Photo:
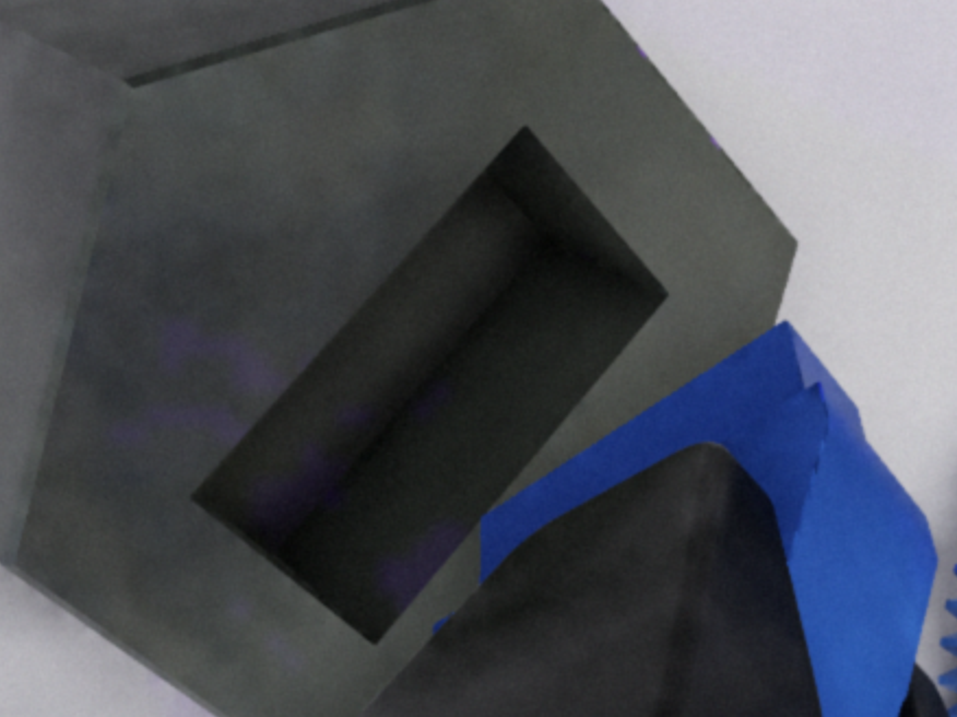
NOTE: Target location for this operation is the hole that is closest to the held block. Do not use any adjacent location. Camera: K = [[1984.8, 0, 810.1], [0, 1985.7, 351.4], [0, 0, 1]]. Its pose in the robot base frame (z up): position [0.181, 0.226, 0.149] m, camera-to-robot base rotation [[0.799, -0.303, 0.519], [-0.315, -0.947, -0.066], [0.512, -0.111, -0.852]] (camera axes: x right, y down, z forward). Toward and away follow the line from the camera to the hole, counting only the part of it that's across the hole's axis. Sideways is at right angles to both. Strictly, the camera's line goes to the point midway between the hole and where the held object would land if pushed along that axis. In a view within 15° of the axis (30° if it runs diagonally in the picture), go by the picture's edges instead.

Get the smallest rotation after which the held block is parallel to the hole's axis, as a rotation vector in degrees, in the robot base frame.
[-9, 28, 12]

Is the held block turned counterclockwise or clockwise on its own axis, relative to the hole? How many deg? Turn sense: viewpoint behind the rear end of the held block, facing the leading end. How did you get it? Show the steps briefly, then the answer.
Across its leading end, its midline runs from [520, 559] to [824, 363]
Matched to the hole, that would run from [522, 561] to [822, 361]
So it's rolled about 1° clockwise
=> Clockwise, 1°

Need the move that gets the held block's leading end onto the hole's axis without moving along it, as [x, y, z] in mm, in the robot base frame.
[-2.6, -0.8, -0.3]

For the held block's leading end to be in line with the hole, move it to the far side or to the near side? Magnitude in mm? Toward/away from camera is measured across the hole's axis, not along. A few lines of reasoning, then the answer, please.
Leading end at [669, 463], hole at [449, 388]
Gap along the axis ≈ 19.1 mm
Pushed straight in, it lands at [487, 360]
Its miss has a component of 18.9 px to the far side
Scale that way ≈ 15.15 px/mm
Offset = 18.9 / 15.15 = 1.2 mm
=> Near side, 1.2 mm

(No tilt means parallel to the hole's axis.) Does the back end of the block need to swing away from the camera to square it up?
Yes

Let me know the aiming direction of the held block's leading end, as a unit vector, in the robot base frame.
[0.50, 0.47, -0.73]

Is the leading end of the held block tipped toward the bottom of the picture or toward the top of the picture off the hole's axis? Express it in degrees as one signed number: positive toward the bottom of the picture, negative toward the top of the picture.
-28

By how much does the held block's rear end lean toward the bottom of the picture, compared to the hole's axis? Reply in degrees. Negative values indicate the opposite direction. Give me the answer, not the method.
28
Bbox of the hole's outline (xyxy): [188, 123, 675, 645]
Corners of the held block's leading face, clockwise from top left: [478, 518], [786, 317], [861, 408], [560, 599]
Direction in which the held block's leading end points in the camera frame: [-0.12, -0.52, 0.85]
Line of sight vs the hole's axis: 32°
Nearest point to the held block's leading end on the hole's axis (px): [627, 496]
